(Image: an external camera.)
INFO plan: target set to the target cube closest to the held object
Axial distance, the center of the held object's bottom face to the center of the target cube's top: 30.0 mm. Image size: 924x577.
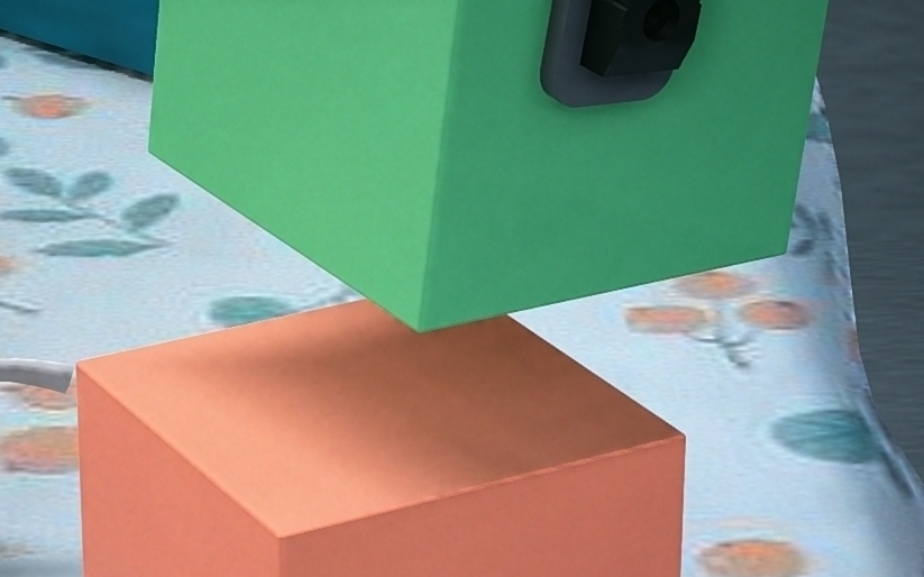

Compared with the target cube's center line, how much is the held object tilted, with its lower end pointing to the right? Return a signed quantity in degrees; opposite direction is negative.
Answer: -6

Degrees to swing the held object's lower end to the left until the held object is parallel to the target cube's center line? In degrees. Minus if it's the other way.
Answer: -6

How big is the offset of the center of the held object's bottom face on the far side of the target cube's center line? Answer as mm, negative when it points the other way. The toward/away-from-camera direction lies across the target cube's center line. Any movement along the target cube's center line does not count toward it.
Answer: 5.3

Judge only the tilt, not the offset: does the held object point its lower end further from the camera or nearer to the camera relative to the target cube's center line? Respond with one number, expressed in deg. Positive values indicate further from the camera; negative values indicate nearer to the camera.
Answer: 1

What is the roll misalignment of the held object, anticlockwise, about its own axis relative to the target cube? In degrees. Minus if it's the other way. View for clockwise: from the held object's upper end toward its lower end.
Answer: 7

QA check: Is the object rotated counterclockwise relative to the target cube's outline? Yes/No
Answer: Yes

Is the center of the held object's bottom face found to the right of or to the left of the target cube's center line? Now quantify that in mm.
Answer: right, 13.5 mm

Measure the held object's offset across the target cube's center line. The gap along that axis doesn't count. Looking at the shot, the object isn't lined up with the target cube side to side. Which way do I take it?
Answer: Left

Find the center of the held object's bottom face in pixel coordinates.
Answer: (463, 203)

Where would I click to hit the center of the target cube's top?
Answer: (374, 395)

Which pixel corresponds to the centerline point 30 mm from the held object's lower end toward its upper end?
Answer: (486, 18)

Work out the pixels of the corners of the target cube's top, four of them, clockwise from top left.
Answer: (71, 358), (456, 275), (691, 434), (277, 536)

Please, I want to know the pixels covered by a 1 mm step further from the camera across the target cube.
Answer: 2.7

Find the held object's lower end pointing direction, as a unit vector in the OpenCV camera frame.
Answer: [-0.10, 0.90, 0.43]

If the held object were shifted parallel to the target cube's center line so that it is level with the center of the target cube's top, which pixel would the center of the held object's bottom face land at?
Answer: (461, 382)

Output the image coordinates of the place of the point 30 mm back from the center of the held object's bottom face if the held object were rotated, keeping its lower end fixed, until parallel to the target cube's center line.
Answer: (466, 16)

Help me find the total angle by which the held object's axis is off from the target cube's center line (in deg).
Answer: 6°
